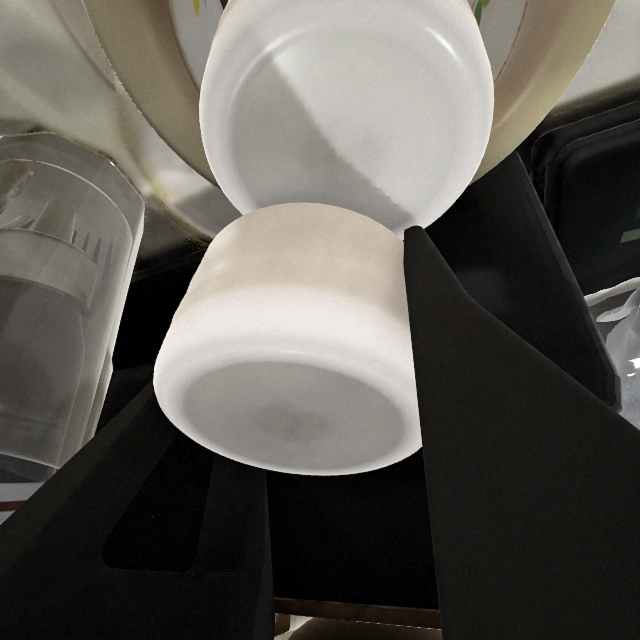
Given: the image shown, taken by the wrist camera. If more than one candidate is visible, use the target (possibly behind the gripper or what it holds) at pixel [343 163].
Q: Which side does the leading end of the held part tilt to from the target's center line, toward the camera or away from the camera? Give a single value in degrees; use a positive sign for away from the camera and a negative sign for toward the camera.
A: +10
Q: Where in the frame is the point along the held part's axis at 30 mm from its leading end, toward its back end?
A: [294, 418]
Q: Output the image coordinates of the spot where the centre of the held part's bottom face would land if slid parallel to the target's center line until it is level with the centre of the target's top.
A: [313, 274]
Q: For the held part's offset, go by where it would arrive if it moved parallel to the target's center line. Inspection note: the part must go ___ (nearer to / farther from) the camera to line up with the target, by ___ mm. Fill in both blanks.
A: Nearer to, 31.5 mm
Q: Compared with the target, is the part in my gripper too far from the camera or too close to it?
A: It's too far from the camera.
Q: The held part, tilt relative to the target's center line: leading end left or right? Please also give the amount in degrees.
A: right, 4 deg
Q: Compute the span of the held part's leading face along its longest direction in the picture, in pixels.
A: 229 px
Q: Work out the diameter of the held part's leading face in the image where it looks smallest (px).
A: 164 px
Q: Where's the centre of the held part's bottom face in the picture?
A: [311, 304]
